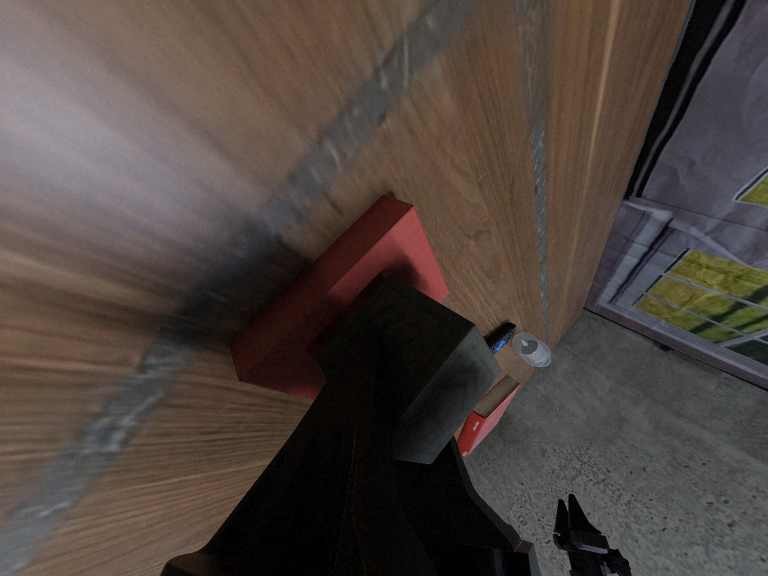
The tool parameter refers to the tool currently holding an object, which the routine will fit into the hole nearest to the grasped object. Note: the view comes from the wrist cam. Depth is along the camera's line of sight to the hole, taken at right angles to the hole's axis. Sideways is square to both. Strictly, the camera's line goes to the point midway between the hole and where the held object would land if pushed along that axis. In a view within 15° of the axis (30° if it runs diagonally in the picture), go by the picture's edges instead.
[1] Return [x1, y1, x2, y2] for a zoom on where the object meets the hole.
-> [230, 210, 510, 490]
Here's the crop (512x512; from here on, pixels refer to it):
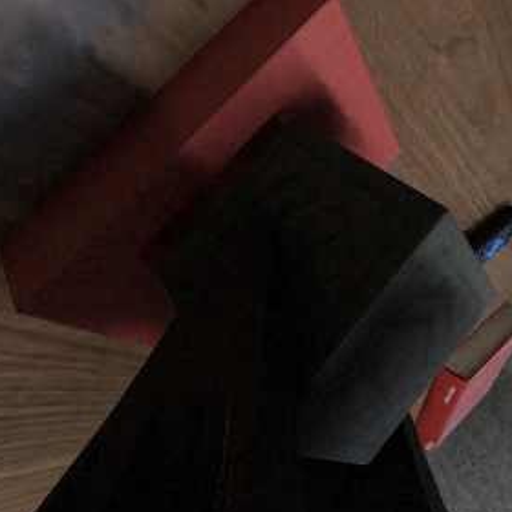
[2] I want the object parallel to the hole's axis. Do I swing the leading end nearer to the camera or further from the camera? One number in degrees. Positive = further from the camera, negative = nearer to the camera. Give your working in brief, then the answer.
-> If it were straight, the object would be seen about 56° from end-on
It's seen about 49° from end-on
Its tail end leans 56 - 49 = 7° nearer to the camera, so its leading end points further from the camera
Answer: -7
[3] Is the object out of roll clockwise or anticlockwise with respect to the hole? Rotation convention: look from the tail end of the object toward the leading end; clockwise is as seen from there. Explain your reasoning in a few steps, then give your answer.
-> Across its leading end, its midline runs from [214, 302] to [332, 163]
Matched to the hole, that would run from [211, 301] to [334, 165]
So it's rolled about 2° anticlockwise
Answer: anticlockwise
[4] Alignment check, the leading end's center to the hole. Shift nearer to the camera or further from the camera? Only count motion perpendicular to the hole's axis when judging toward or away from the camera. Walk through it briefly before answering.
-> Leading end at [274, 231], hole at [255, 216]
Gap along the axis ≈ 13.3 mm
Pushed straight in, it lands at [251, 207]
Its miss has a component of 10.4 px nearer to the camera
Scale that way ≈ 1.82 px/mm
Offset = 10.4 / 1.82 = 5.7 mm
Answer: further
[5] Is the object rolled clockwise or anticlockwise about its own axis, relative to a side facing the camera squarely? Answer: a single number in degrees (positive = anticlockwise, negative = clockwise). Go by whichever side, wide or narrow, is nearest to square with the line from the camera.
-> 4
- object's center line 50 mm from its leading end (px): [396, 350]
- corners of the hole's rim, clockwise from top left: [283, 104], [342, 188], [234, 305], [134, 256]
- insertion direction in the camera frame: [-0.60, -0.47, 0.65]
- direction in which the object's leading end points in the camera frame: [-0.56, -0.38, 0.74]
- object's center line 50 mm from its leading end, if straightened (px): [399, 360]
